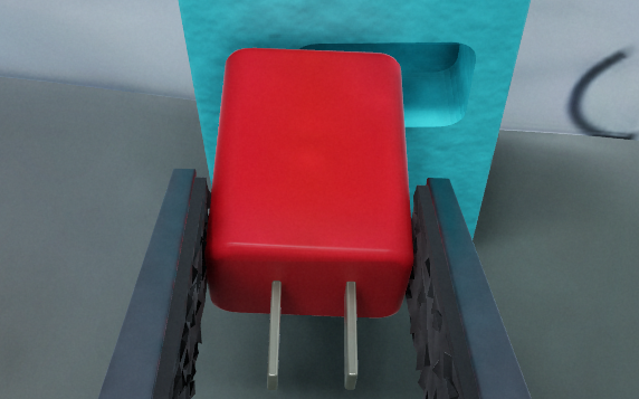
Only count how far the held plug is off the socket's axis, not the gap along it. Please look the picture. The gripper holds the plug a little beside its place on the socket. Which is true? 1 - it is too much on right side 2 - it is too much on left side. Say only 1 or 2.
2
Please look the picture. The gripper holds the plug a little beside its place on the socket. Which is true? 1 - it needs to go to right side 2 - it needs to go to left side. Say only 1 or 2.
1
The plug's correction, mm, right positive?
14.9 mm
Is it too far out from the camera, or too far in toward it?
Too far in toward the camera, 3.4 mm.
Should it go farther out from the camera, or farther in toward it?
Farther out from the camera, 3.4 mm.
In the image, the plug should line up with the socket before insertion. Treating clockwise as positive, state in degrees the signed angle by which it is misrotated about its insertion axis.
+3°
